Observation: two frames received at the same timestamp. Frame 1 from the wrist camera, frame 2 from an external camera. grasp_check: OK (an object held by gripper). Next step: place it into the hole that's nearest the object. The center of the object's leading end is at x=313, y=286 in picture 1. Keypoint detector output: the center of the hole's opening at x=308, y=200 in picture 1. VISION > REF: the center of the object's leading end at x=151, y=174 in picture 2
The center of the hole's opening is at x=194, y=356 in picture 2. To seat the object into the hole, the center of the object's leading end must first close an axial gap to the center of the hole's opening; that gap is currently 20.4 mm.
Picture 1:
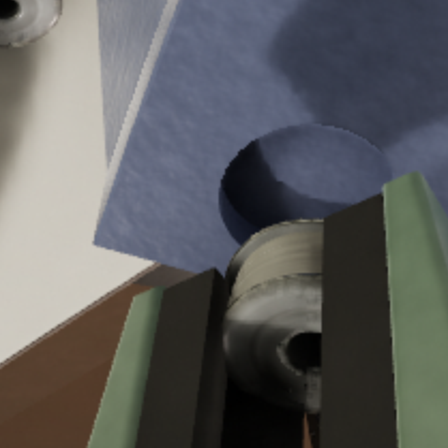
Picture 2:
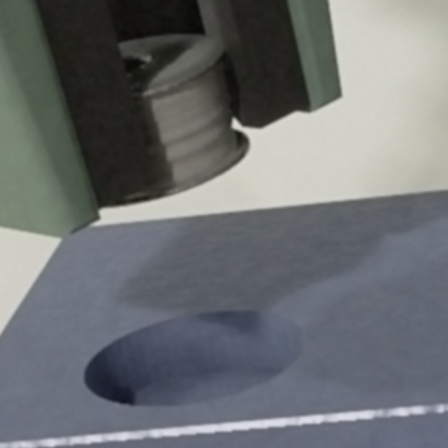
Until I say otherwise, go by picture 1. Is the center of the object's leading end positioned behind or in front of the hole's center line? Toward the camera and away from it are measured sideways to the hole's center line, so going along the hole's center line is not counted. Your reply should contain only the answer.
In front
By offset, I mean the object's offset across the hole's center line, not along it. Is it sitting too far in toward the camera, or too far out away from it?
Too far in toward the camera
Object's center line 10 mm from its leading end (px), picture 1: x=311, y=341
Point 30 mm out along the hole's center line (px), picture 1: x=318, y=350
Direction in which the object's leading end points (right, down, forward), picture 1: [0.00, -0.67, 0.75]
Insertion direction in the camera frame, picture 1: [-0.07, -0.67, 0.74]
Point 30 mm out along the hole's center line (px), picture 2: x=136, y=87
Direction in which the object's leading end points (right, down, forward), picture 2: [0.19, 0.82, 0.54]
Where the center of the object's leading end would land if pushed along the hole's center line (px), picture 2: x=190, y=350
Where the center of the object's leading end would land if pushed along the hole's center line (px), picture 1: x=307, y=189
